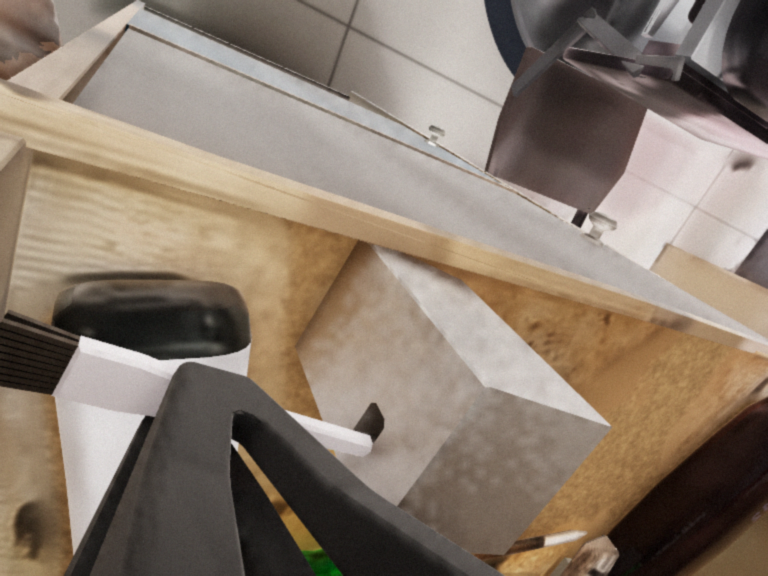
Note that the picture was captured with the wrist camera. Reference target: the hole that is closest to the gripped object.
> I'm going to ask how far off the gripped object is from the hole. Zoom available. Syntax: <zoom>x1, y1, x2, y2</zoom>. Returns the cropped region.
<zoom>270, 350, 430, 510</zoom>
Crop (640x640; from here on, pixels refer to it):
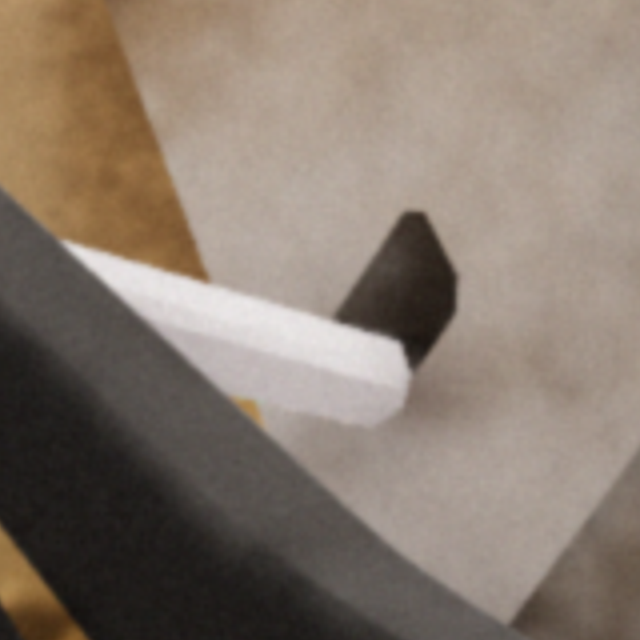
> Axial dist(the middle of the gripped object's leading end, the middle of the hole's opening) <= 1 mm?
yes
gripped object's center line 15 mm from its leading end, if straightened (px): (172, 344)
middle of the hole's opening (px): (392, 315)
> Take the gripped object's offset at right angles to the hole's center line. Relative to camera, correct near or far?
Far
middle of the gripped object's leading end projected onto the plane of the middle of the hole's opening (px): (398, 388)
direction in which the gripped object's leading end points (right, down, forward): [0.77, 0.37, 0.52]
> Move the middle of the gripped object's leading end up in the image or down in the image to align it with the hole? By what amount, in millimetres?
up, 3.9 mm
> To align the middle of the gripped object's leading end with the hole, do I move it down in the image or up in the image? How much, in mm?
up, 3.9 mm
